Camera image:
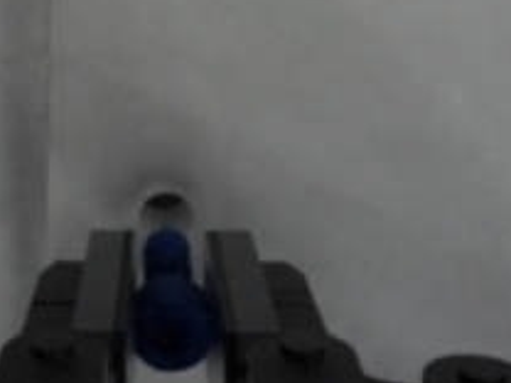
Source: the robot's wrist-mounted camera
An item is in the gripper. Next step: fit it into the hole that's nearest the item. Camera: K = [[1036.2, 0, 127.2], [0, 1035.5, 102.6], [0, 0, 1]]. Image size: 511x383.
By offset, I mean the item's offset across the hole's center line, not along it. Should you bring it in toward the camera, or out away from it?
In toward the camera

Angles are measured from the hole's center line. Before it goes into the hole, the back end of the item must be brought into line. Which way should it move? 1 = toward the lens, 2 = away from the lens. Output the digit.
1
